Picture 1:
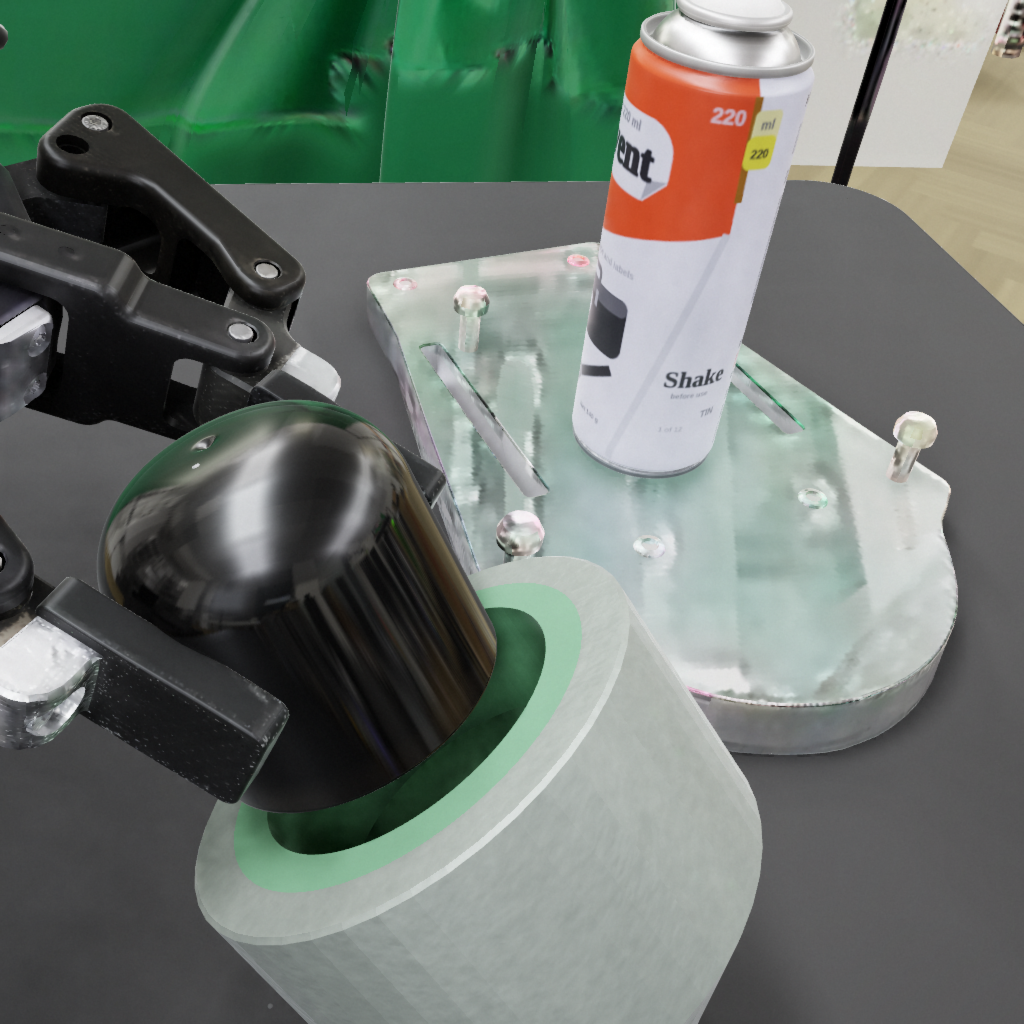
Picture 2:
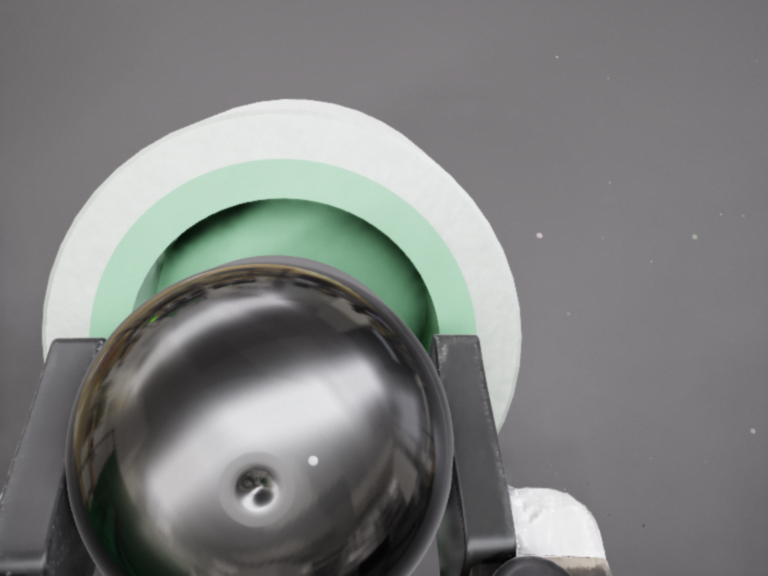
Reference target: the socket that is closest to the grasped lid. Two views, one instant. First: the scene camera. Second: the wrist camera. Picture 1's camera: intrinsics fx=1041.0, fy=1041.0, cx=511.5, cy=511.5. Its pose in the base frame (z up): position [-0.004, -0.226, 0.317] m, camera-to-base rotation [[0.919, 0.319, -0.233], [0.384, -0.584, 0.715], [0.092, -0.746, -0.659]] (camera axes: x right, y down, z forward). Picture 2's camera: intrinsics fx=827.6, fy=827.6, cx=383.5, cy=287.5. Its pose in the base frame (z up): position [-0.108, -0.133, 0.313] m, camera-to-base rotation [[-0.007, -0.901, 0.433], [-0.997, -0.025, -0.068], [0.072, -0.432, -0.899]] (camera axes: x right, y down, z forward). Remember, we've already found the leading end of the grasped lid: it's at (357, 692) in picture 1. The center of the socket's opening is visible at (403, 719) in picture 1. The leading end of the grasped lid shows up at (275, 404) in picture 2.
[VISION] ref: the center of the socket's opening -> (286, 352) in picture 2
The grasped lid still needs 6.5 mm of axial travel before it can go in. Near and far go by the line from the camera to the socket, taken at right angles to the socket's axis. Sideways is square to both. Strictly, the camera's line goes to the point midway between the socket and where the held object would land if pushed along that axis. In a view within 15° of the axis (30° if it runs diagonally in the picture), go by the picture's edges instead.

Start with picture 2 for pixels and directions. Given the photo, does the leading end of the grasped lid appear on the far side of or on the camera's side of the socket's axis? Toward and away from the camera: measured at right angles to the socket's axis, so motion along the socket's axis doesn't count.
Far side
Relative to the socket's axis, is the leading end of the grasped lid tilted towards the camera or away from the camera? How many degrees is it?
12 degrees away
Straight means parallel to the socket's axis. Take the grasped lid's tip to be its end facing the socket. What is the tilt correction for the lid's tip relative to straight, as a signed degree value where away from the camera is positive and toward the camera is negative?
-12°
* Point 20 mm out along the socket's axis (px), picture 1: (336, 634)
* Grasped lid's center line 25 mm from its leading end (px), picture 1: (291, 584)
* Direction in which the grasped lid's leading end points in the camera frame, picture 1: [0.36, 0.79, 0.49]
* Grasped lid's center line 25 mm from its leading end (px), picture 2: (268, 435)
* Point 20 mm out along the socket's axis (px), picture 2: (279, 393)
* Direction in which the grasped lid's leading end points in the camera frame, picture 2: [-0.09, -0.05, 0.99]
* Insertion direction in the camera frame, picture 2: [-0.06, -0.25, 0.97]
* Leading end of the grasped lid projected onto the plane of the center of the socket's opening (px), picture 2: (277, 390)
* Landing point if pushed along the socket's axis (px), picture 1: (378, 718)
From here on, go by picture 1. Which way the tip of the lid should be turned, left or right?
It should be turned to the right.
